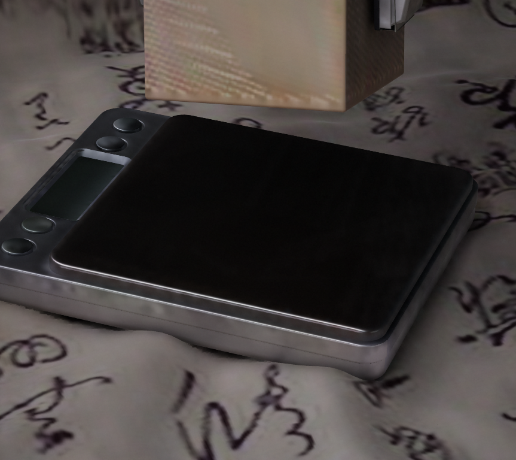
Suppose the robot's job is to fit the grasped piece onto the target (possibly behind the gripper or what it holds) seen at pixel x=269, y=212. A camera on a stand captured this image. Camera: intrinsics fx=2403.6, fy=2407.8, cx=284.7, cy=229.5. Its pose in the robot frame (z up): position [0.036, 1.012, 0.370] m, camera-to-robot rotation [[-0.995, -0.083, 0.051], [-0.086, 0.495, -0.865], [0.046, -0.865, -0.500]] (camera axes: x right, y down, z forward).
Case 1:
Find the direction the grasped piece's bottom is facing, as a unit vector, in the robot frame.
[-0.07, 0.26, -0.96]
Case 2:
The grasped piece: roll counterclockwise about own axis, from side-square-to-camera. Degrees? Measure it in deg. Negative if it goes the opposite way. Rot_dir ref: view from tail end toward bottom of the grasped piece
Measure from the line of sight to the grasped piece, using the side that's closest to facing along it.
-19
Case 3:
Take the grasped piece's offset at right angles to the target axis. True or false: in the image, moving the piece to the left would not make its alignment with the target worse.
True
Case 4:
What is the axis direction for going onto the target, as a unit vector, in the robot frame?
[0.00, 0.00, -1.00]
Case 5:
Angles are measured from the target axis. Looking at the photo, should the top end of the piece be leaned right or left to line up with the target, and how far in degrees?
Right, 3°
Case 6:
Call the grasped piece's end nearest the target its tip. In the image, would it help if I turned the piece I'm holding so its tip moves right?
No
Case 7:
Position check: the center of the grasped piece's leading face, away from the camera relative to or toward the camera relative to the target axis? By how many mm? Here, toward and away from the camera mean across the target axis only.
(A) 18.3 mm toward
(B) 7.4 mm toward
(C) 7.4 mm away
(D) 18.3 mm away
C
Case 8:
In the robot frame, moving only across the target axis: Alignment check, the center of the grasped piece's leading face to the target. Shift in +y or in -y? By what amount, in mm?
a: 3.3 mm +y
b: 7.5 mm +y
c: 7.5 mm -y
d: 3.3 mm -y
b
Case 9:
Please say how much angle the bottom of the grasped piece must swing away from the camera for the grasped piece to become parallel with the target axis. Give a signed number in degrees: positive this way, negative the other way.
15
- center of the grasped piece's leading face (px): (277, 87)
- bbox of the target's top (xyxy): [42, 108, 478, 334]
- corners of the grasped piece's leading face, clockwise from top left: (143, 99), (216, 63), (404, 74), (345, 113)
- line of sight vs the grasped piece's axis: 79 degrees
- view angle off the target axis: 60 degrees
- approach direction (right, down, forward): [-0.05, 0.87, 0.50]
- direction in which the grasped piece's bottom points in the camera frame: [0.00, 0.97, 0.25]
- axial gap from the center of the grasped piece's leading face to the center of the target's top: 37.8 mm
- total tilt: 16 degrees
